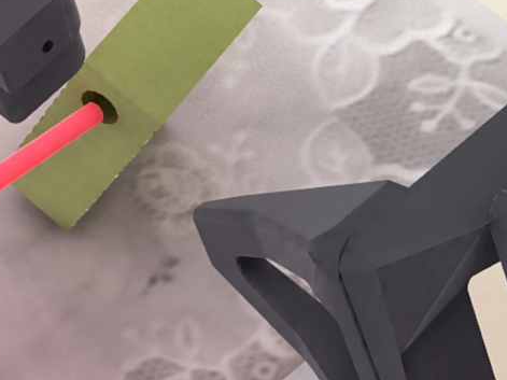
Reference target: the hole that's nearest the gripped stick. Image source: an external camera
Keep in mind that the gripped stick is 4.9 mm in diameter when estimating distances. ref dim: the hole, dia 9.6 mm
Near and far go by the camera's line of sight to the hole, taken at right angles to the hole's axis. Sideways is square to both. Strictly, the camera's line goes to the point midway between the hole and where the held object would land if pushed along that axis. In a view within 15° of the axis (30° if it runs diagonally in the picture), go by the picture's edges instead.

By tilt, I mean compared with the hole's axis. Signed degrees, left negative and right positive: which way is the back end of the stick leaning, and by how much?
-13.0°

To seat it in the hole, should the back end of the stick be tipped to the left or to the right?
right
